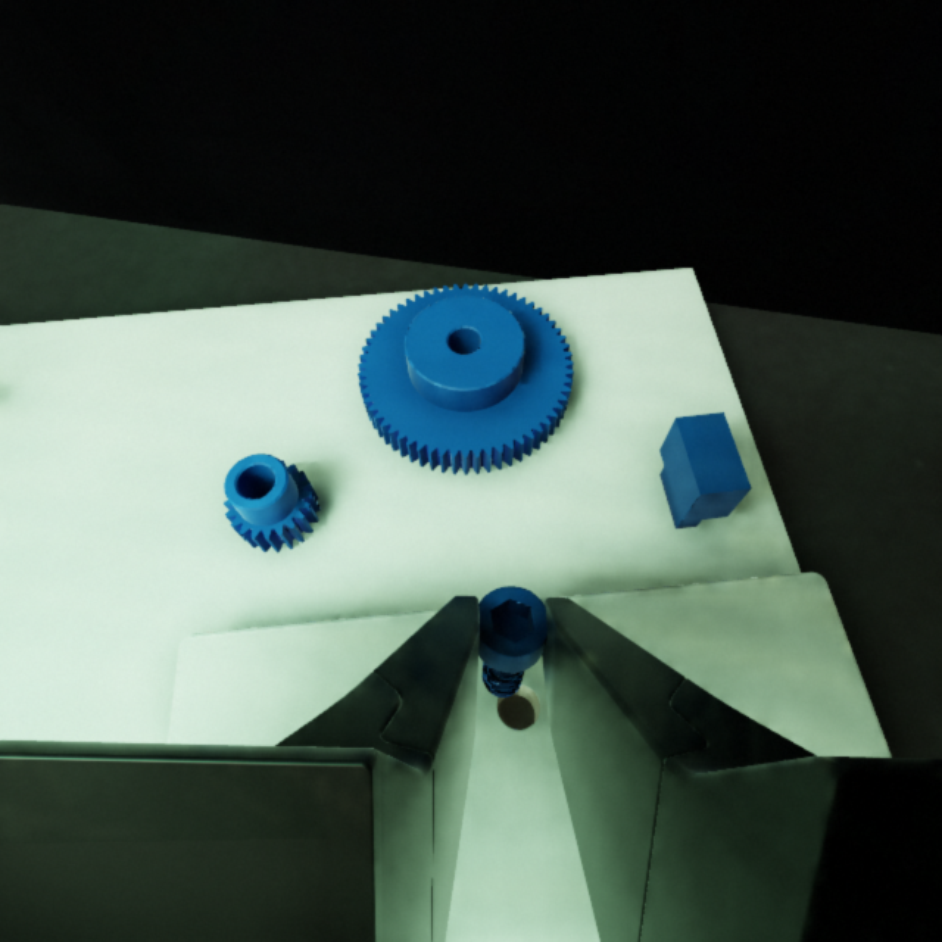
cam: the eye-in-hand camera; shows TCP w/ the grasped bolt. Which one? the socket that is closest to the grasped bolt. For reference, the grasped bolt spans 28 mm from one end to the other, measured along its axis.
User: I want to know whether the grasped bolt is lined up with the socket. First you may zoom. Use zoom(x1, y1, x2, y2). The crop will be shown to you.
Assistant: zoom(440, 610, 590, 760)
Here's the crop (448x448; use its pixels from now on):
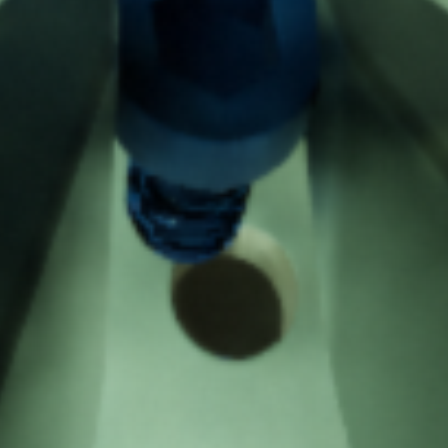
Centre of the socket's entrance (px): (234, 290)
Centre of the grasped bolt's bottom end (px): (184, 202)
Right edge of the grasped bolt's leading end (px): (245, 202)
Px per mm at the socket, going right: 13.9
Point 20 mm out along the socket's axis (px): (250, 245)
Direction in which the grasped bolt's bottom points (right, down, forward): [-0.02, 0.60, 0.80]
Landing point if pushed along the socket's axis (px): (180, 230)
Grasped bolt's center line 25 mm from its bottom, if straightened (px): (196, 121)
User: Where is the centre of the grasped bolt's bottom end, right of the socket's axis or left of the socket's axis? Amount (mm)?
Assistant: Left, 3.8 mm
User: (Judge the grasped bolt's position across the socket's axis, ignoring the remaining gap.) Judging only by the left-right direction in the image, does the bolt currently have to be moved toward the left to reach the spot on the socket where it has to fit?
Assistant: No
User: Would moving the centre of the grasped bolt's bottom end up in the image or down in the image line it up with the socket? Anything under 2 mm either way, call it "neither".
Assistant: Down
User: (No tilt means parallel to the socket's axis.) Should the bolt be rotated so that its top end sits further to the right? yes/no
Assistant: no
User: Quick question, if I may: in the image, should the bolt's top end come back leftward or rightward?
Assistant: It should come back 2° leftward.
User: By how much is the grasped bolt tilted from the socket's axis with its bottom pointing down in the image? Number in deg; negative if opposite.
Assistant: 9
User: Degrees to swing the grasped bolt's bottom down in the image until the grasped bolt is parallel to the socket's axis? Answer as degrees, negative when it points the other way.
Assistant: -9
